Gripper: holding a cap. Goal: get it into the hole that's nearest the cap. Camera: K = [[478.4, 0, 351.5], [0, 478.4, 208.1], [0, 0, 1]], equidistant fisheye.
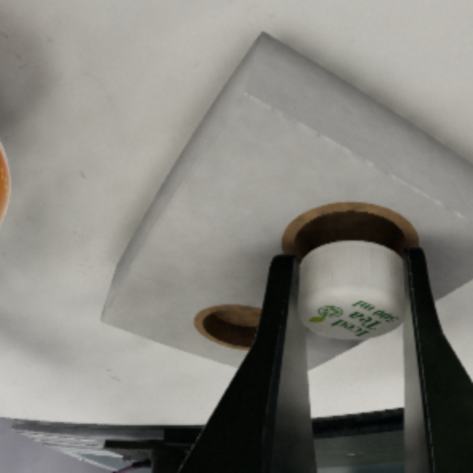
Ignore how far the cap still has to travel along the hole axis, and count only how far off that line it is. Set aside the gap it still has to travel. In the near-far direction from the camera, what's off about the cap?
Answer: It's too far from the camera.
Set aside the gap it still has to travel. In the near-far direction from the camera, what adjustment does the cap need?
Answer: Move it nearer the camera.
